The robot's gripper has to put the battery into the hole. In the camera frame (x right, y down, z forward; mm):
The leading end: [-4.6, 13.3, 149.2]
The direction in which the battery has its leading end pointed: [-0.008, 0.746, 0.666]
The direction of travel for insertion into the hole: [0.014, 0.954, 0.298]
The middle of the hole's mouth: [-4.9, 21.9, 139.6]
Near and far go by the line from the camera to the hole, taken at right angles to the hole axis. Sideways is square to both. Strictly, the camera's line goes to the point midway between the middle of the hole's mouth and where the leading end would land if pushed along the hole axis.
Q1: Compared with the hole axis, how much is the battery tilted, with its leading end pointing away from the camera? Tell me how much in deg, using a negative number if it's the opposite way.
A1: +24

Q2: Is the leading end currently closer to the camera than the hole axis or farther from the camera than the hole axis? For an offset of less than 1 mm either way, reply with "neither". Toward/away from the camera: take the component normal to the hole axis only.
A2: Farther

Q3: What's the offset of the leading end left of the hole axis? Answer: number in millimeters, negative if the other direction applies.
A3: -0.9
